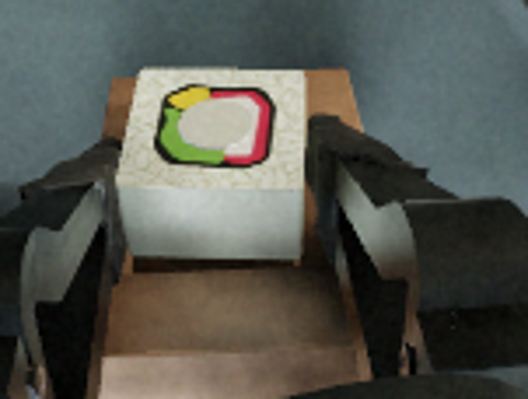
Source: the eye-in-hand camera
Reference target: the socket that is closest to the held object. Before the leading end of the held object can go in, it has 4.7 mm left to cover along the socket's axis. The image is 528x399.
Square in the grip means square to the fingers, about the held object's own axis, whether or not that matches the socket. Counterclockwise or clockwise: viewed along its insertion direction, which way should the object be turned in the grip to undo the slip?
It should be turned counterclockwise in the grip.
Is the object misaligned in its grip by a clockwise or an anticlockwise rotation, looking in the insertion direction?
Clockwise
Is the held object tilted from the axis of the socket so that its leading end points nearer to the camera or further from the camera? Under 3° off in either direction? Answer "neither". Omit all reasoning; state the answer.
further
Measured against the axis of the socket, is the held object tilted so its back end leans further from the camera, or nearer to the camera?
nearer
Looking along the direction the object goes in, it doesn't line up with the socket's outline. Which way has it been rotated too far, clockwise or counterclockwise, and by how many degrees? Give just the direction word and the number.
clockwise 5
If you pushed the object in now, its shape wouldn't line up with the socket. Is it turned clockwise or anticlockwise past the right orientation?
It's turned clockwise past it.
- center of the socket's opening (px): (209, 213)
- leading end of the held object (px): (220, 196)
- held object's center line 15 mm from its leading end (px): (216, 147)
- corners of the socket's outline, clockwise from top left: (131, 167), (287, 159), (300, 266), (120, 274)
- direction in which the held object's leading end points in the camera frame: [-0.01, 0.72, 0.70]
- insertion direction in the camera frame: [0.00, 0.80, 0.59]
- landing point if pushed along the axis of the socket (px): (221, 212)
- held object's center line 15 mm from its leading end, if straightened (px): (216, 141)
